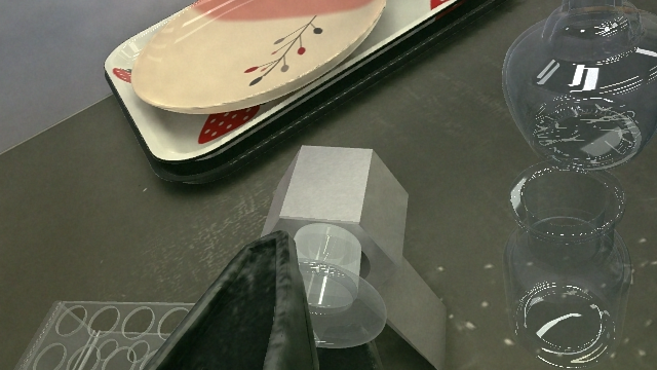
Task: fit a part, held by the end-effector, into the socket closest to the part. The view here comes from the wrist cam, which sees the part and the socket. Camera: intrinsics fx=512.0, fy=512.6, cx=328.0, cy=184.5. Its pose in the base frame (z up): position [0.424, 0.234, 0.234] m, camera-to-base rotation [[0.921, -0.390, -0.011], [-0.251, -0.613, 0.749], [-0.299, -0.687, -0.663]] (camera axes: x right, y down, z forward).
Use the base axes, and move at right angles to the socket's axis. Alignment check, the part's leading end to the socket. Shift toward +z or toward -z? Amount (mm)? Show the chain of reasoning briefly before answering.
Move to the right ≈ 0.4 mm, along [0.81, -0.40, -0.42]
Move away from the viewer ≈ 10.1 mm, along [-0.38, 0.19, -0.91]
z: 0.4 × -0.42 + 10.1 × -0.91 = -9.4 mm
Answer: -z, 9.4 mm
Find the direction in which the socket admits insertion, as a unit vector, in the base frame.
[0.44, 0.90, 0.00]
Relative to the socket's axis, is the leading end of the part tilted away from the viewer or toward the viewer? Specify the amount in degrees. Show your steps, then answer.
If it were straight, the part would be seen about 55° from end-on
It's seen about 54° from end-on
Its back end leans 55 - 54 = 1° toward the viewer, so its leading end points away from the viewer
Answer: Away, 1°
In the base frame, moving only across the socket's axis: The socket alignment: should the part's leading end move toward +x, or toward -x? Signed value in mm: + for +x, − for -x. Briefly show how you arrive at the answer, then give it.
Move to the right ≈ 0.4 mm, along [0.81, -0.40, -0.42]
Move away from the viewer ≈ 10.1 mm, along [-0.38, 0.19, -0.91]
x: 0.4 × 0.81 + 10.1 × -0.38 = -3.5 mm
Answer: -3.5
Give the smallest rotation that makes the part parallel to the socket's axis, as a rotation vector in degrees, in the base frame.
[1, 0, 0]
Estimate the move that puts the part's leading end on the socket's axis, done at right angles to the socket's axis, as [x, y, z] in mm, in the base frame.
[-3.5, 1.7, -9.3]
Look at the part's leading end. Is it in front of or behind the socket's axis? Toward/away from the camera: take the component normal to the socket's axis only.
In front
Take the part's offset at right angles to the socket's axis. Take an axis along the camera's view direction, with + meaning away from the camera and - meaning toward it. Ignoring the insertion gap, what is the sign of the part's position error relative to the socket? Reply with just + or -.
-
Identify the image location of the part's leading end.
(327, 245)
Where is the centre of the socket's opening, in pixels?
(325, 261)
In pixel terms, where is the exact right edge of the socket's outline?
(369, 271)
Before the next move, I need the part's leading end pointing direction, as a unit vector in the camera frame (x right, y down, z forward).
[0.19, -0.71, 0.68]
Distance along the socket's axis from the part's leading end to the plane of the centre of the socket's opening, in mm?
1.0 mm
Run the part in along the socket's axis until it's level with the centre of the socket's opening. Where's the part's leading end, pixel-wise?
(328, 242)
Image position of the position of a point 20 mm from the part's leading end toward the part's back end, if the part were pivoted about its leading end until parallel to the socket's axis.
(314, 306)
